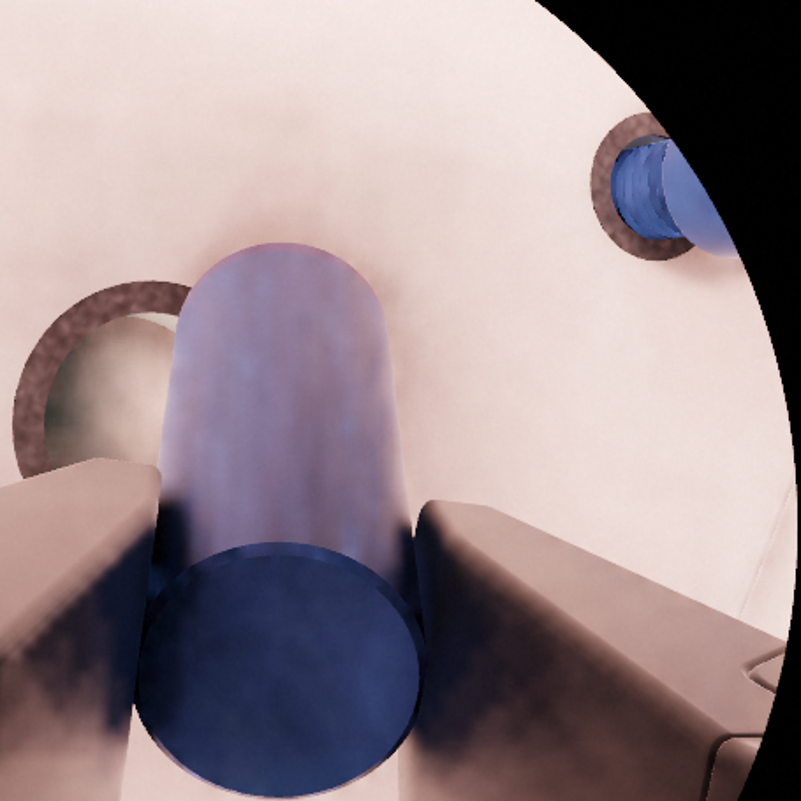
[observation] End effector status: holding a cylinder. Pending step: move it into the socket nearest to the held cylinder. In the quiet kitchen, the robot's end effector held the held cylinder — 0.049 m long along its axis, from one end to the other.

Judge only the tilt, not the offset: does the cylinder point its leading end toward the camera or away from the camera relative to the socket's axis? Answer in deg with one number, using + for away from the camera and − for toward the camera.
22

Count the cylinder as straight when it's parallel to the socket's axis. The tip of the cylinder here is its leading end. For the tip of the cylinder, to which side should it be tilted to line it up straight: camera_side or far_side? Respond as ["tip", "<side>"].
["tip", "camera_side"]

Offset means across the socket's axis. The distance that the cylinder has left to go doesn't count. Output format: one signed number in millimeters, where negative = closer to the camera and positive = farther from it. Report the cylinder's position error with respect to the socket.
8.1

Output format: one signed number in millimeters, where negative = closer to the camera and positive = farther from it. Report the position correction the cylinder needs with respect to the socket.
-8.1

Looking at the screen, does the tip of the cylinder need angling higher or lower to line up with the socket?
Lower

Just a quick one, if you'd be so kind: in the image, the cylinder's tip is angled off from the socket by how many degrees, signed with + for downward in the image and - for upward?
-23°
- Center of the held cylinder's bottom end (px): (282, 340)
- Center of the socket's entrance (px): (152, 424)
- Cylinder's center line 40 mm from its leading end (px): (282, 596)
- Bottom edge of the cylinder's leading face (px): (283, 437)
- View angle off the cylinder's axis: 22°
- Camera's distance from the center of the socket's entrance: 15.9 cm
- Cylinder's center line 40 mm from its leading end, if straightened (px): (541, 324)
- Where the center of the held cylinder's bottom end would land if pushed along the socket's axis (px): (250, 342)
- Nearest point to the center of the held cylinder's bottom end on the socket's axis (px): (180, 425)
